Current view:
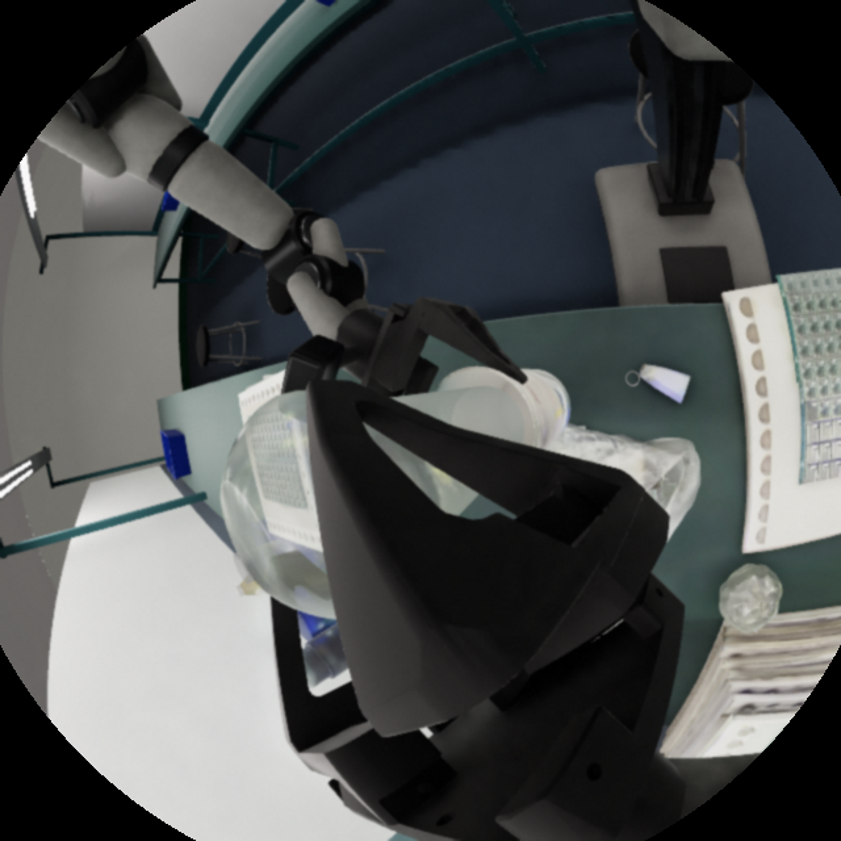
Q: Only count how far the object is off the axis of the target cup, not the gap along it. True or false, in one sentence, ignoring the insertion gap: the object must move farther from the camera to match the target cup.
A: True, it must move farther from the camera.

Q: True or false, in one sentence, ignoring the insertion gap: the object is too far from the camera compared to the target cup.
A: False, it is not too far from the camera.

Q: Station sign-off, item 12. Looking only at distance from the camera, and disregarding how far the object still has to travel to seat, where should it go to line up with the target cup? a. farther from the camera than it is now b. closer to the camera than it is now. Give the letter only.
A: a

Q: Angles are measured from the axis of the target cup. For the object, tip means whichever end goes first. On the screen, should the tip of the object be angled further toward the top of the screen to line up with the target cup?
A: No
